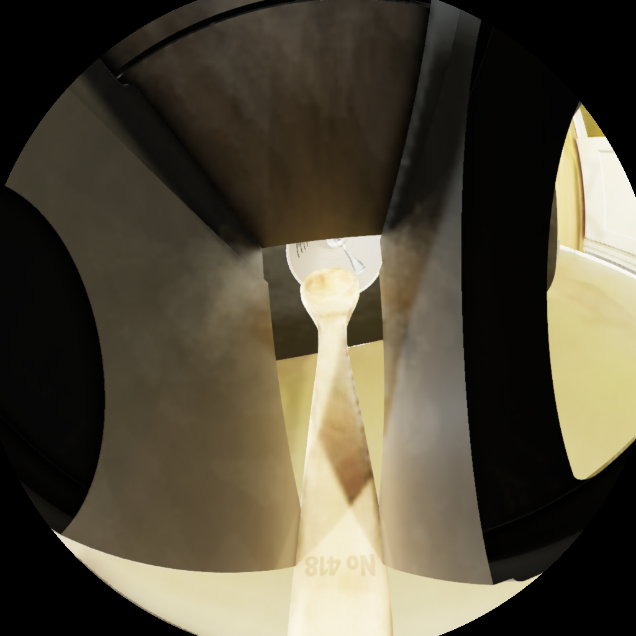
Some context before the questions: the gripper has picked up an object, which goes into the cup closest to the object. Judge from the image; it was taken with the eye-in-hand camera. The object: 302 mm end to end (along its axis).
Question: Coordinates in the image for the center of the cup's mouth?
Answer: [336, 252]

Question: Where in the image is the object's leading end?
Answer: [328, 270]

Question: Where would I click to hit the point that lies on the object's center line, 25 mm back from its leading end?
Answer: [328, 279]

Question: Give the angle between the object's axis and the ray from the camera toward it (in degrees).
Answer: 16

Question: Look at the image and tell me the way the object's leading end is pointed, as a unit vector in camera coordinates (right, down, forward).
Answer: [0.02, -0.46, 0.89]

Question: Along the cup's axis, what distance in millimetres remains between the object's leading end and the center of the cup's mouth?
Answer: Can't tell exactly when looking along the axis: about 0 to 17 mm. A side view would settle it.

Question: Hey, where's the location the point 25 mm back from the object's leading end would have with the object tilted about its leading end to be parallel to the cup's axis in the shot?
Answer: [329, 278]

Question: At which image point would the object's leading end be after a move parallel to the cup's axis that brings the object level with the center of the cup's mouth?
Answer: [327, 268]

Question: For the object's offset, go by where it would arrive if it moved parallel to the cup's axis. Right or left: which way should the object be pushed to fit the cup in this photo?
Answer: It should be pushed to the right.

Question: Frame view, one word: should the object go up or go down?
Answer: up

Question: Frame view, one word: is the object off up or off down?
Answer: down

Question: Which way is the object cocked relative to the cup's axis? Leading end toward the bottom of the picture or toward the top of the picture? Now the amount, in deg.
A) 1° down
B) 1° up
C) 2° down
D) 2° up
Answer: D

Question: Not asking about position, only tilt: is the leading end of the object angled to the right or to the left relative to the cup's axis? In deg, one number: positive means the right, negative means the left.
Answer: 1

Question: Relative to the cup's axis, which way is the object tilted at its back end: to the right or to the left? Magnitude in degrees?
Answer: 1° left

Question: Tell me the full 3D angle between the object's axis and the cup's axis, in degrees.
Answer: 2
